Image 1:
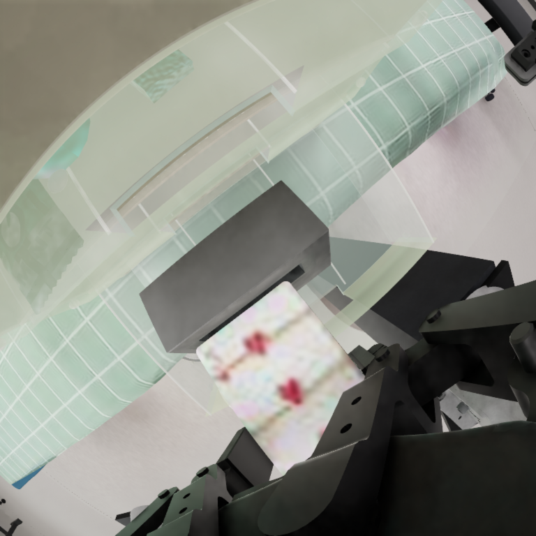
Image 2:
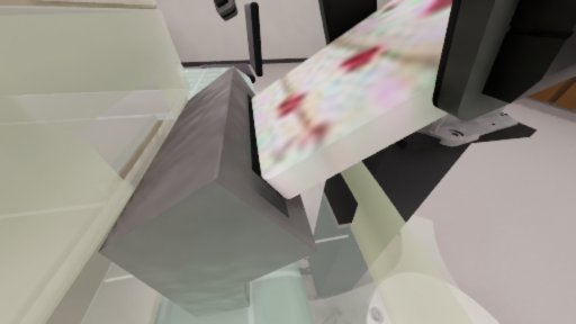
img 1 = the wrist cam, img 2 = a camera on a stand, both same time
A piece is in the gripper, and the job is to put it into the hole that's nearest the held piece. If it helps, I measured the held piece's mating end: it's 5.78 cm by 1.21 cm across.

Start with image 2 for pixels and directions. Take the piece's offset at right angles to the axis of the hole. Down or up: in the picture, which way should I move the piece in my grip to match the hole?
up
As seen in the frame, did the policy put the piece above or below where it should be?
Below
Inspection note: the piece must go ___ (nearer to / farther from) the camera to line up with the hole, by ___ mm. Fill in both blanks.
Farther from, 7.4 mm
